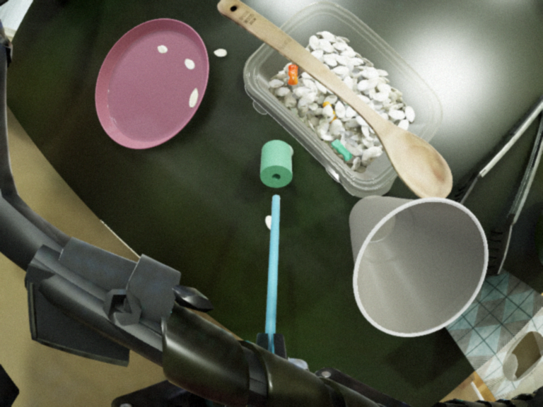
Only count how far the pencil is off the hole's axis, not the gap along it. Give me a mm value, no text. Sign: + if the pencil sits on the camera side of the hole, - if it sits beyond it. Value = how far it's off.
6
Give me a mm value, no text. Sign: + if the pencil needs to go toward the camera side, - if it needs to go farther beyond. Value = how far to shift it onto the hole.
-6
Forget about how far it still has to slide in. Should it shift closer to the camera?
No
